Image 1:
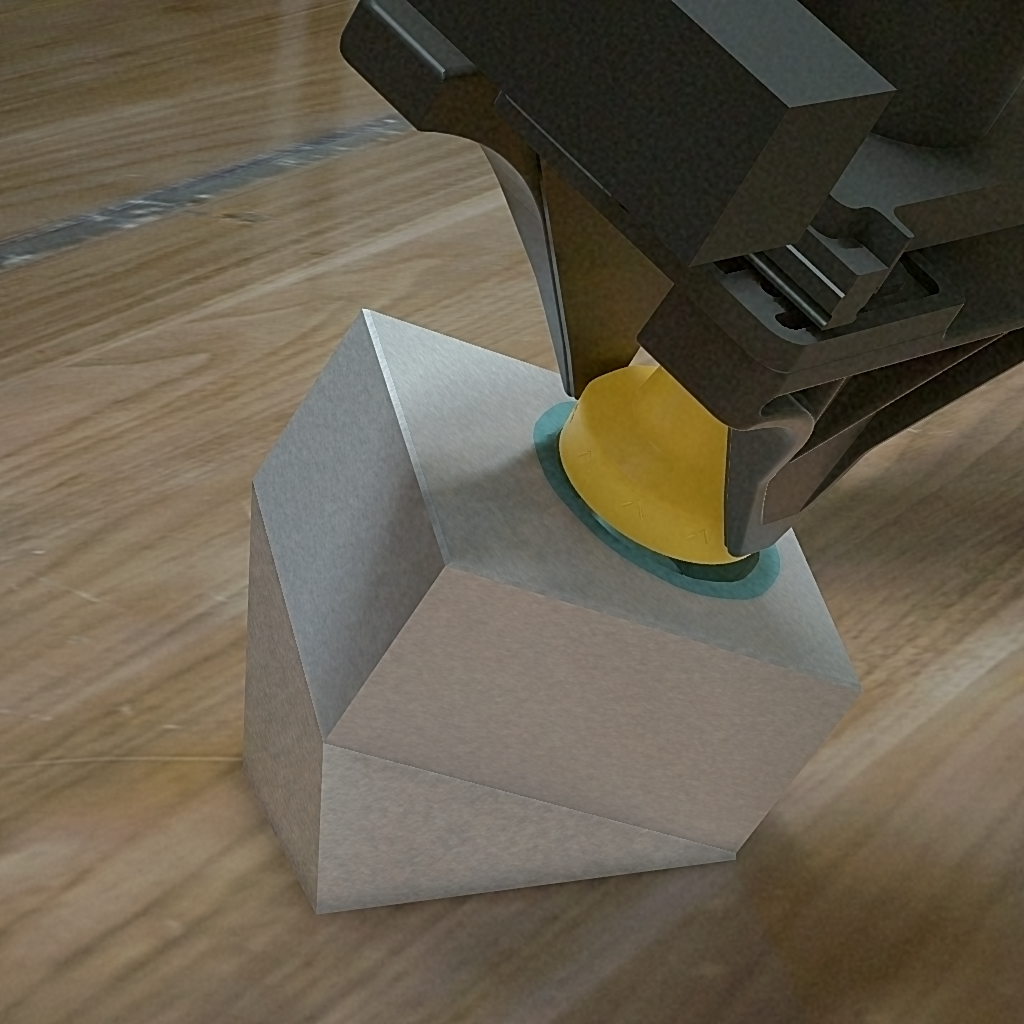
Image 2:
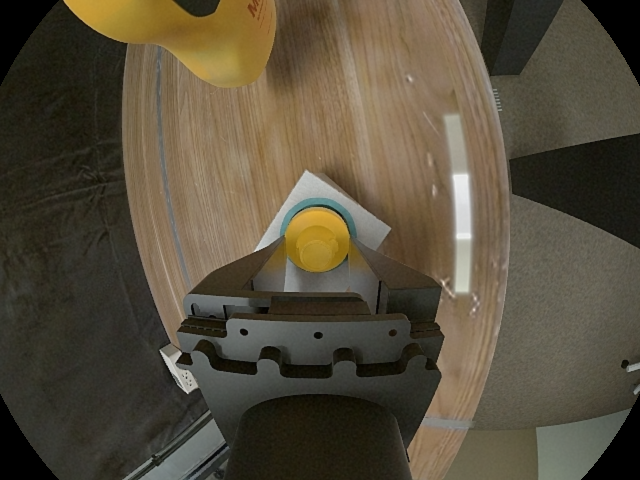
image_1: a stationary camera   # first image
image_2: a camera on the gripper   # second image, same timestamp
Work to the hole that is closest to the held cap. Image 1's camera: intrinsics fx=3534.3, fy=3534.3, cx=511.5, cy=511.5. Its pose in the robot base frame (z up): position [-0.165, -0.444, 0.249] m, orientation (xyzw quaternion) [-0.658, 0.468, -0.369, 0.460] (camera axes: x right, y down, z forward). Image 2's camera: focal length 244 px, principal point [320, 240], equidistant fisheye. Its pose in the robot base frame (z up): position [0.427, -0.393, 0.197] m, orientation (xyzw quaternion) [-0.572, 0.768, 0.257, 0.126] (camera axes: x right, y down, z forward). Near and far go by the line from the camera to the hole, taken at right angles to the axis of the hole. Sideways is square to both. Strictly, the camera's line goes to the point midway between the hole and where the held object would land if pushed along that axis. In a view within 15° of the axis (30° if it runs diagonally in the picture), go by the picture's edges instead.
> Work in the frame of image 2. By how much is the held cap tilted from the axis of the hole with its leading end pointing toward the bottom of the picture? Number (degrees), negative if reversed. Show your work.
Leading end at [317, 237]
30 mm back along its center line: [316, 255]
If it were straight, that would be at [317, 248]
The difference has a component of 7.8 px toward the bottom of the picture
At about 1.85 px/mm, that's 7.8 / 1.85 = 4.2 mm
Its tail end leans asin(4.2 / 30) = 8° that way, so its leading end points toward the top of the picture
=> -8

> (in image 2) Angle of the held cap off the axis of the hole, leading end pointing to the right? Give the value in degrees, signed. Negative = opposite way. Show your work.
Leading end at [317, 237]
30 mm back along its center line: [316, 255]
If it were straight, that would be at [317, 248]
The difference has a component of 1.2 px to the left
At about 1.9 px/mm, that's 1.2 / 1.9 = 0.6 mm
Its tail end leans asin(0.6 / 30) = 1° that way, so its leading end points to the right
=> 1

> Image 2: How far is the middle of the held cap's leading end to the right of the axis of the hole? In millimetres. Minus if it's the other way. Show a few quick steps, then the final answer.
Leading end at [317, 237], hole at [318, 236]
Gap along the axis ≈ 3.2 mm
Pushed straight in, it lands at [317, 236]
Its miss has a component of 1.1 px to the left
Scale that way ≈ 1.52 px/mm
Offset = 1.1 / 1.52 = 0.7 mm
=> -0.7

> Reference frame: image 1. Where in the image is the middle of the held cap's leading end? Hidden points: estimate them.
[663, 483]

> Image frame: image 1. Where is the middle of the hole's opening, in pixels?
[657, 498]

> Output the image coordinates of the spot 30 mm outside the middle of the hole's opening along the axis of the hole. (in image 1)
[748, 372]

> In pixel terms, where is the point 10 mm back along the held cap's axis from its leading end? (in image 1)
[687, 442]

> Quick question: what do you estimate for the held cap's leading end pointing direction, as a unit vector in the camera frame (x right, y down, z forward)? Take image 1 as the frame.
[-0.40, 0.71, 0.58]

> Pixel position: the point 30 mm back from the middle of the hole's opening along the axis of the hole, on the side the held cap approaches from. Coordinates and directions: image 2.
[318, 246]

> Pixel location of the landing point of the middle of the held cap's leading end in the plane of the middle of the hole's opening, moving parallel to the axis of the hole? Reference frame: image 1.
[653, 496]

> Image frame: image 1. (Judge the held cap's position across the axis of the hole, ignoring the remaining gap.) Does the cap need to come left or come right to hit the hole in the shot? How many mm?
Right, 0.8 mm

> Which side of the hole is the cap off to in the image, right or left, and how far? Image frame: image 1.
Left, 0.8 mm
